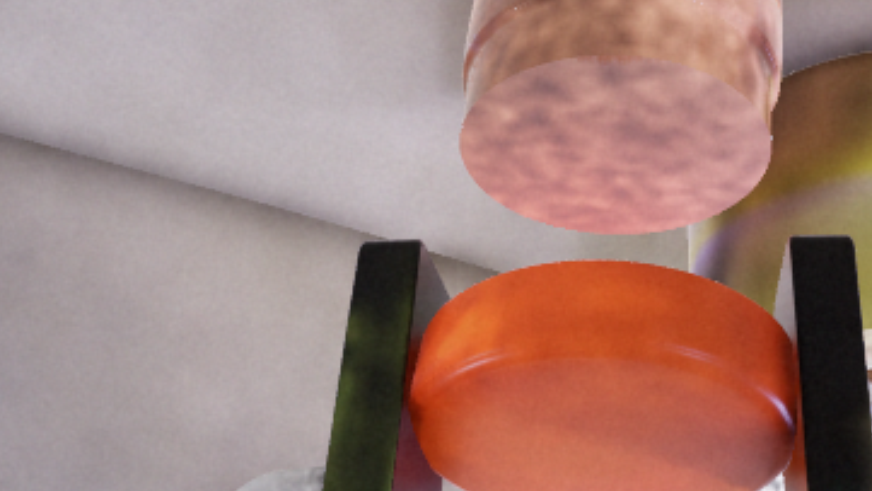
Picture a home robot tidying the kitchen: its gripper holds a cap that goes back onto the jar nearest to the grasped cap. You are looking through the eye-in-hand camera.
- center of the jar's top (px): [613, 156]
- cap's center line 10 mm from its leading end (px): [602, 449]
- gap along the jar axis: 29.2 mm
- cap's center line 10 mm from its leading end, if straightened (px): [602, 454]
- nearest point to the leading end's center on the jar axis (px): [603, 369]
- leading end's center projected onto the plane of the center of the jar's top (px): [615, 158]

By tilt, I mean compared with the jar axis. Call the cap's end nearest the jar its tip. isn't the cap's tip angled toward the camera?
no

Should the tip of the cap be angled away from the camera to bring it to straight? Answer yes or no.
no

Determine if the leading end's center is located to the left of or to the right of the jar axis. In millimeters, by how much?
right, 0.3 mm

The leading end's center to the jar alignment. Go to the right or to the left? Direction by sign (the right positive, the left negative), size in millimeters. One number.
-0.3

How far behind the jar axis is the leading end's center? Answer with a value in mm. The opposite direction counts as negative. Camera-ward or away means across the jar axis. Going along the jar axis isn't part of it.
0.4
